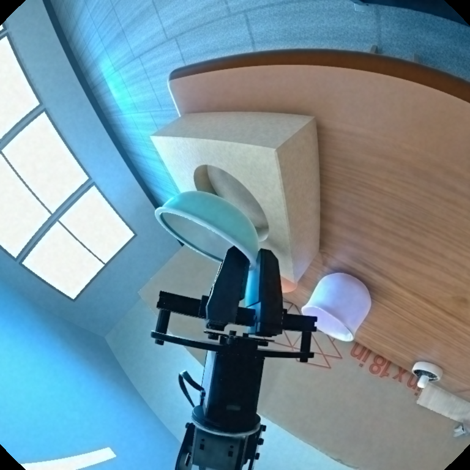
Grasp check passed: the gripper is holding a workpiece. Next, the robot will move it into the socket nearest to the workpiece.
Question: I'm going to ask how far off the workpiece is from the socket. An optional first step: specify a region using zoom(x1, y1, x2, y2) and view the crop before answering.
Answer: zoom(160, 150, 300, 290)
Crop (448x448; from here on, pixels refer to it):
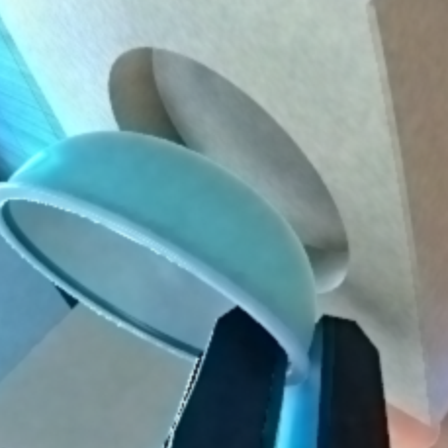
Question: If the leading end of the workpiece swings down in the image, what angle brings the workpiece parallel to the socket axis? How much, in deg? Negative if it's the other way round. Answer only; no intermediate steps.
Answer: +15
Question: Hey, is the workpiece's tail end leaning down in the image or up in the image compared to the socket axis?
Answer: Down
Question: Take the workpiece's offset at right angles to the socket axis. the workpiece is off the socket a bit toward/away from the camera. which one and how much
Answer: toward, 4 mm
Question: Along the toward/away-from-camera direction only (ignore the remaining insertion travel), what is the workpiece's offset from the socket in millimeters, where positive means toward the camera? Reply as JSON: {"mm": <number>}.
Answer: {"mm": 4}
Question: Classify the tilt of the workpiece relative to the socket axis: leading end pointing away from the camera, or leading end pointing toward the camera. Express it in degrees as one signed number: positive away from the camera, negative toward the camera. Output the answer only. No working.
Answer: +2
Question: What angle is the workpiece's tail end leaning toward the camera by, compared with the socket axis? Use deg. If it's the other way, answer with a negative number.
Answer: +2
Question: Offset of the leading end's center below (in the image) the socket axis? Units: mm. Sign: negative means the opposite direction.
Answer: 0
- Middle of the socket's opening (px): (219, 179)
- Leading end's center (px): (196, 200)
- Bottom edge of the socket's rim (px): (326, 292)
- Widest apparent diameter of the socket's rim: 317 px
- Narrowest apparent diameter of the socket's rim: 135 px
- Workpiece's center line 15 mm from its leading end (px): (161, 261)
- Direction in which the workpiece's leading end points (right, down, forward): [0.44, -0.84, 0.33]
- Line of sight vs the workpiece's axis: 68°
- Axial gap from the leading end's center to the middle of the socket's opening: 9 mm
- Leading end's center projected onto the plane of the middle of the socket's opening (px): (223, 174)
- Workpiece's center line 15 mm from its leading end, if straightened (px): (145, 249)
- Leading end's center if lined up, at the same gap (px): (192, 205)
